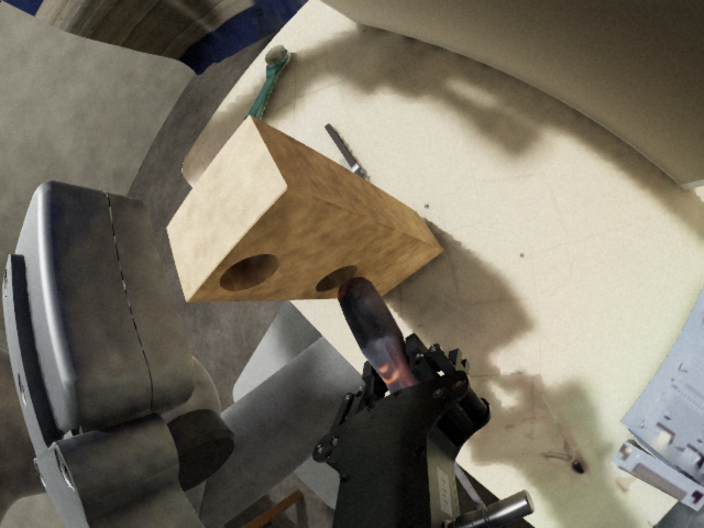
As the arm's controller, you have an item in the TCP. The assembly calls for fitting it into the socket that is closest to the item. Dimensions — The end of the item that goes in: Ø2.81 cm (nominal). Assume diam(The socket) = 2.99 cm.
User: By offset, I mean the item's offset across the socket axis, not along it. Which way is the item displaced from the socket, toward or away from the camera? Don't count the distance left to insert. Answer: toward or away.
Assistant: away
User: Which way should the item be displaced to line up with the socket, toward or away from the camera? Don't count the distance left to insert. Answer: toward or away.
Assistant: toward
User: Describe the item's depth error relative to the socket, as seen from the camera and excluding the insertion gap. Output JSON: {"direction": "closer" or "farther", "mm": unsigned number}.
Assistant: {"direction": "farther", "mm": 13.4}
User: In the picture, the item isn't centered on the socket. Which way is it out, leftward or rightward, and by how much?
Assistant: Rightward, 6.3 mm
